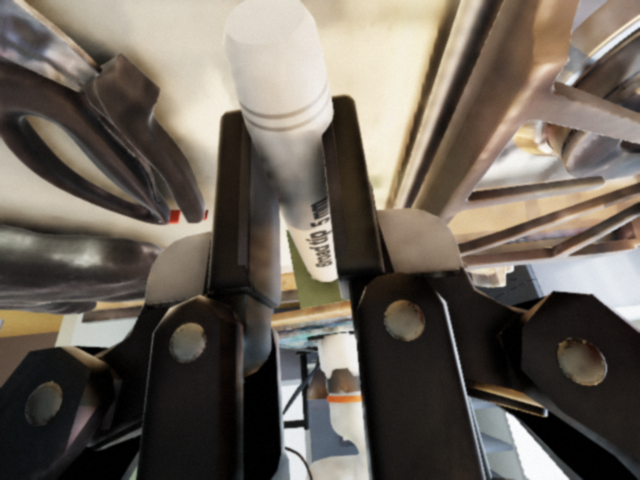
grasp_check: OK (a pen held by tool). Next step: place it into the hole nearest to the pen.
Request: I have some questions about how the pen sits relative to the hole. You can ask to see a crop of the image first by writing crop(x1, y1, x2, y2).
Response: crop(230, 150, 440, 360)
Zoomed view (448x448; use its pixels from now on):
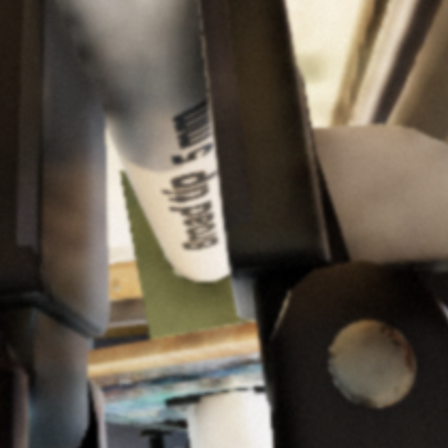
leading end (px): (204, 242)

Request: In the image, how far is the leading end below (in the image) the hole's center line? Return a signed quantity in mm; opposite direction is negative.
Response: -0.6
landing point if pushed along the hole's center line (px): (205, 241)
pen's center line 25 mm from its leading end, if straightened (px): (203, 247)

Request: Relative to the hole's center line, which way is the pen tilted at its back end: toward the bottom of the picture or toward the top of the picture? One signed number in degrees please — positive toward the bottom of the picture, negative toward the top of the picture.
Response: -20.2

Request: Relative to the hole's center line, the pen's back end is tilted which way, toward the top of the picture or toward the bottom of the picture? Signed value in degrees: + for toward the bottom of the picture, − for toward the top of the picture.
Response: -20.2

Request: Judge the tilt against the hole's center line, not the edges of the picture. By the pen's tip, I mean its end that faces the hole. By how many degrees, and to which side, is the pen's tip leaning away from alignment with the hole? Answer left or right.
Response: 3.9 degrees, right
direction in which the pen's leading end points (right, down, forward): [0.10, 0.39, 0.92]
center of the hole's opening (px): (204, 244)

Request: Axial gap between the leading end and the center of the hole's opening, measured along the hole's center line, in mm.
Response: Can't tell exactly when looking along the axis: probably 2 to 17 mm. A side view would help.
